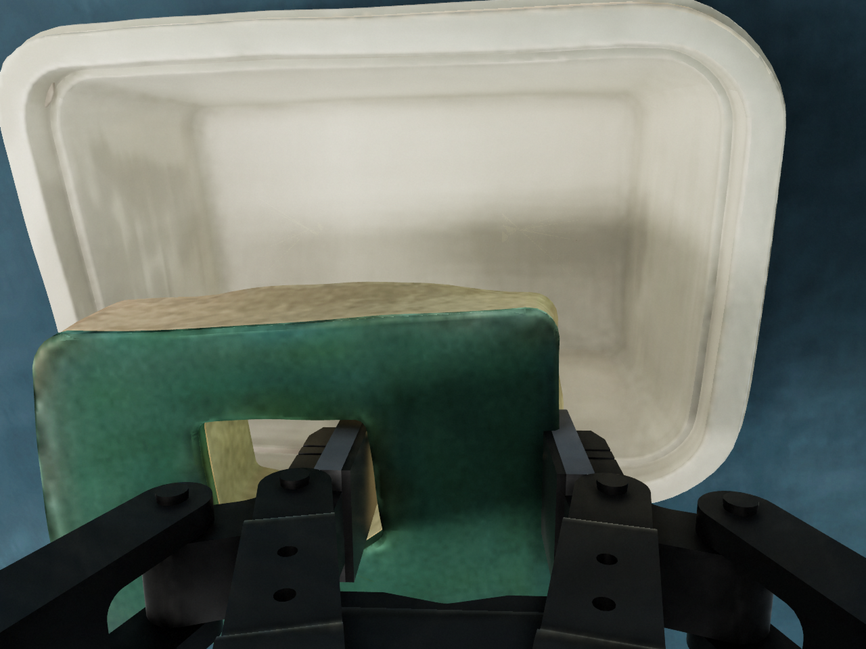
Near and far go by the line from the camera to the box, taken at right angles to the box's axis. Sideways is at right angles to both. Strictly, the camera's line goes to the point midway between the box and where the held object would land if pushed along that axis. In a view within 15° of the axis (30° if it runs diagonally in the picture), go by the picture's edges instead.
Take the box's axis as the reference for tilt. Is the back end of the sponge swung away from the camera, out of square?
No
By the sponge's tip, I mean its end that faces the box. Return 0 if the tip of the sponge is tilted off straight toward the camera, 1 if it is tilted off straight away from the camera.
1
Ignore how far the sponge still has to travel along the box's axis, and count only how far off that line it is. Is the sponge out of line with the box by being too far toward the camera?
No
